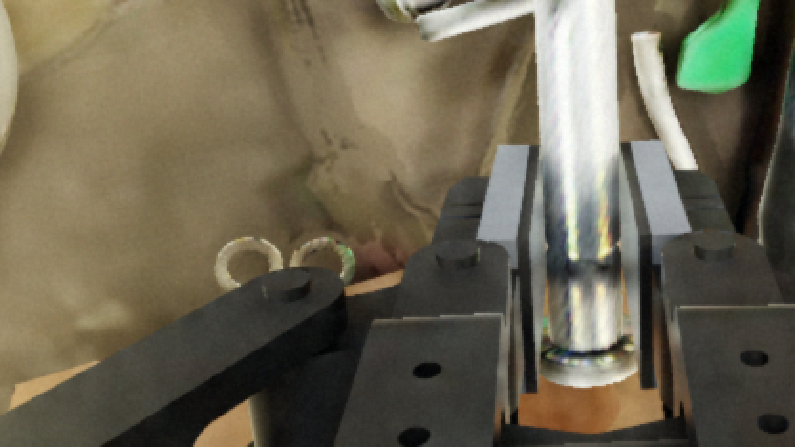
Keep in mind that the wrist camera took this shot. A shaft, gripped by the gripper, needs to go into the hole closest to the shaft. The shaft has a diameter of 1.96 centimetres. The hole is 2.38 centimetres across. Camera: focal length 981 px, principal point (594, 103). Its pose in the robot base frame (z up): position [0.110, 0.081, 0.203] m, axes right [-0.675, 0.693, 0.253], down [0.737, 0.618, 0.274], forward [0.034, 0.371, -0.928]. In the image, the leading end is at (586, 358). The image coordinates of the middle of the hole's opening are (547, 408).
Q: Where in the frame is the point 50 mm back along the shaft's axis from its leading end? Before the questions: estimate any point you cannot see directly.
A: (577, 64)
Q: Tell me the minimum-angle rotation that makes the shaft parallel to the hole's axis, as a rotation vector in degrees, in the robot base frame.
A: [-1, 0, 6]
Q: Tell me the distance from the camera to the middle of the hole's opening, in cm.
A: 16.5 cm
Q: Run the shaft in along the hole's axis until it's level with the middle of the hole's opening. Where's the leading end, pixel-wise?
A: (589, 379)
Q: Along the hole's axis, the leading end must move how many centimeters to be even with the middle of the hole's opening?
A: 0.40 cm
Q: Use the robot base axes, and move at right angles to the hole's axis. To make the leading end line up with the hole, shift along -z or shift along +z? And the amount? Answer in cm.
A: +z, 0.47 cm
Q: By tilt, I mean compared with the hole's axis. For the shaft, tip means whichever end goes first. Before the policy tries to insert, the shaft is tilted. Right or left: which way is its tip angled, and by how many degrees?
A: Left, 6 degrees
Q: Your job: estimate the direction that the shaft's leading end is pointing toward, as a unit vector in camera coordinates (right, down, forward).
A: [0.03, 0.96, 0.28]
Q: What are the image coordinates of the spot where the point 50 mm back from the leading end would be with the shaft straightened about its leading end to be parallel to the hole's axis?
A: (544, 70)
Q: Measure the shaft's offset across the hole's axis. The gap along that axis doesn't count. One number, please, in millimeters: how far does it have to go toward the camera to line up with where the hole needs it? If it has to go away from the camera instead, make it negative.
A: +5.8 mm
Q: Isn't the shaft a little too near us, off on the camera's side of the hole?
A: No
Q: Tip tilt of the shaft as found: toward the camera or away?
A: As found, the tip is tilted 2° toward the camera.
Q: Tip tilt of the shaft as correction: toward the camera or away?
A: As correction, the tip should be tilted 2° away from the camera.
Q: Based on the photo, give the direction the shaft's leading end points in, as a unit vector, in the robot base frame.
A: [0.70, 0.72, 0.01]
